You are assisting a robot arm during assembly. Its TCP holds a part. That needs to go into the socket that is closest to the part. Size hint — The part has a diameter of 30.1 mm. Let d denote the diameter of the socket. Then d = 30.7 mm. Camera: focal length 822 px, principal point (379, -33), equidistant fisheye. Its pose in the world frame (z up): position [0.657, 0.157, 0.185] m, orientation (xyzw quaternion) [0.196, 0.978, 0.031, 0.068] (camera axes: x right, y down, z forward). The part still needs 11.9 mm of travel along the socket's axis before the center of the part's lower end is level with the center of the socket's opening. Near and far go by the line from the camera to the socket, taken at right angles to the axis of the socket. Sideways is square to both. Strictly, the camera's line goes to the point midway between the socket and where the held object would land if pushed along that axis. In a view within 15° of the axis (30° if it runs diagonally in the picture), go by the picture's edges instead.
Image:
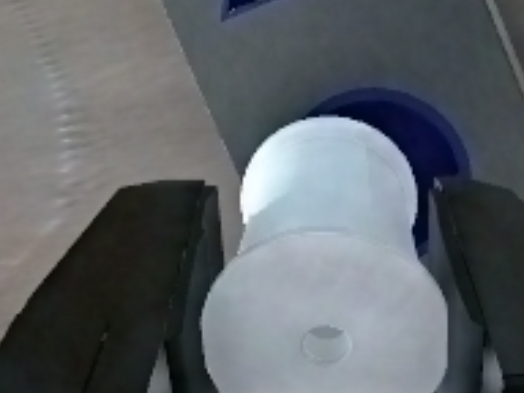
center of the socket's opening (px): (375, 179)
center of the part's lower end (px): (329, 198)
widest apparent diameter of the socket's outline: 165 px
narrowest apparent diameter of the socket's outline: 152 px
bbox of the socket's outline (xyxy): [294, 100, 458, 253]
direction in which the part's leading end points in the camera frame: [-0.05, -0.09, 0.99]
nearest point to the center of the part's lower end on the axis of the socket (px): (367, 202)
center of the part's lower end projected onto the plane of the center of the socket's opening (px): (340, 176)
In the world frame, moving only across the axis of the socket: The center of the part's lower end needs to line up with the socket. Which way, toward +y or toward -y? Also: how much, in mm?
+y, 2.9 mm
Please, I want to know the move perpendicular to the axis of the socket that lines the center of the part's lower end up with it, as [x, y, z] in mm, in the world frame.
[-6.0, 2.9, 0.0]
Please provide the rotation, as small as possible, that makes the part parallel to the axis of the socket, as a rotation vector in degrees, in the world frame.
[4, 9, 0]
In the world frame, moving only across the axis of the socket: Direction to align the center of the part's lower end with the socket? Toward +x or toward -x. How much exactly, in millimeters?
-x, 6.0 mm
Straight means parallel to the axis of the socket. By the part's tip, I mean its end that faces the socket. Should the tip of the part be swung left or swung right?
It should be swung right.
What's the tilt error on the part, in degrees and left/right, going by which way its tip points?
9.0° left
